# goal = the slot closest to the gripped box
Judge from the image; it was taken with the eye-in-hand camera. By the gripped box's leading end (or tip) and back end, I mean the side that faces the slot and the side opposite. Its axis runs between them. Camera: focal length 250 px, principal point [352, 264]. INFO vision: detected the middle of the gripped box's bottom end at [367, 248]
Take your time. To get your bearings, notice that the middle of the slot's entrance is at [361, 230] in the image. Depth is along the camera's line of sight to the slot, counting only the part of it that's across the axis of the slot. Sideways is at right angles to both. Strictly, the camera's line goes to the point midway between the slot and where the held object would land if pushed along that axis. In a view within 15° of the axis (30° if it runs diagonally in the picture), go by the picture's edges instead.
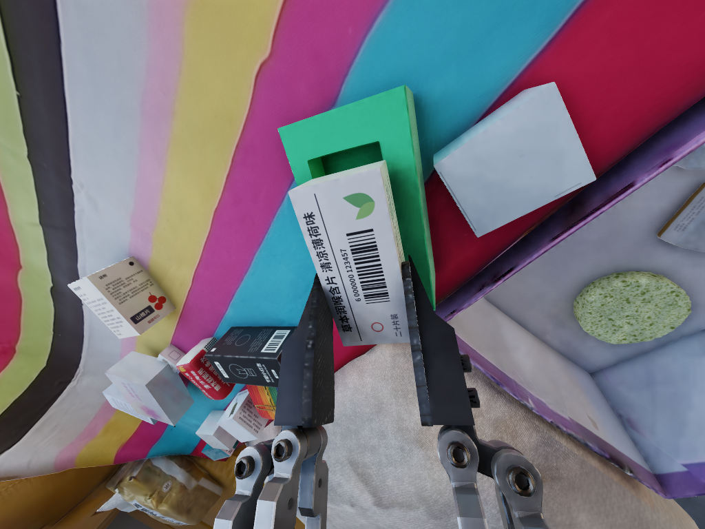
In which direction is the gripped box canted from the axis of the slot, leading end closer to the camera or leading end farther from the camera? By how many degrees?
Farther, 5°

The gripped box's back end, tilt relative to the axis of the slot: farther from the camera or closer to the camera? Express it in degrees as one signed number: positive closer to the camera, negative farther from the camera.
+5

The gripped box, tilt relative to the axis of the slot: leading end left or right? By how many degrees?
Left, 3°

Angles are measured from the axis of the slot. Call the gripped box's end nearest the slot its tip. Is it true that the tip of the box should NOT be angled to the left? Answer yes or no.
yes

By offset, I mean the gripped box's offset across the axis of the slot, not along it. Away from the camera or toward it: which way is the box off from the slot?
away

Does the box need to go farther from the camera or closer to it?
Closer to the camera, by 3.3 mm.
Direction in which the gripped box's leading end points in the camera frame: [0.19, -0.46, 0.87]
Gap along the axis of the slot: 6.5 mm
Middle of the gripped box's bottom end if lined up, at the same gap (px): [357, 235]
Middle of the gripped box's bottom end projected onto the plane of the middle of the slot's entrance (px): [370, 242]
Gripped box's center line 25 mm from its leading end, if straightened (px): [353, 275]
